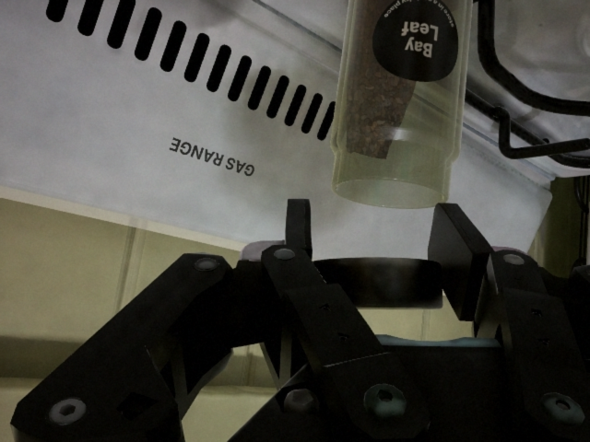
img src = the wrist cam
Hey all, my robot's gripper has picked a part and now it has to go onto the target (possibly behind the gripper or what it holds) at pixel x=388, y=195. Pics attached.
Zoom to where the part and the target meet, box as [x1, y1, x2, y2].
[270, 130, 500, 360]
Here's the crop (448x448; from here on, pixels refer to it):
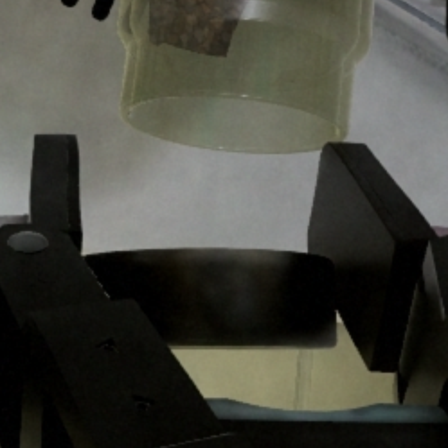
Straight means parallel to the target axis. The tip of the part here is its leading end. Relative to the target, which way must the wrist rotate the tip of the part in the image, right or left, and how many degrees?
Right, 7 degrees
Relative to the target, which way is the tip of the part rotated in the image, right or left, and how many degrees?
Left, 7 degrees
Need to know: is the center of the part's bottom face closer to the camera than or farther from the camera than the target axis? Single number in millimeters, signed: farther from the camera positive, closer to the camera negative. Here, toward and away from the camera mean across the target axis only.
+0.4
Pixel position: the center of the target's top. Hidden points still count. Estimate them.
(231, 128)
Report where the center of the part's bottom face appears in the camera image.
(196, 261)
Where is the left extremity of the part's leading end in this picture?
(65, 262)
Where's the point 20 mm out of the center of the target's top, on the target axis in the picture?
(218, 245)
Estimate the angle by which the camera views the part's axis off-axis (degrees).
84°
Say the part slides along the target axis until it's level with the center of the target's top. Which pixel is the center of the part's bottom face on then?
(212, 126)
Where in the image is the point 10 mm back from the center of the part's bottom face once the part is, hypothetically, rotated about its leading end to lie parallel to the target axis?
(189, 322)
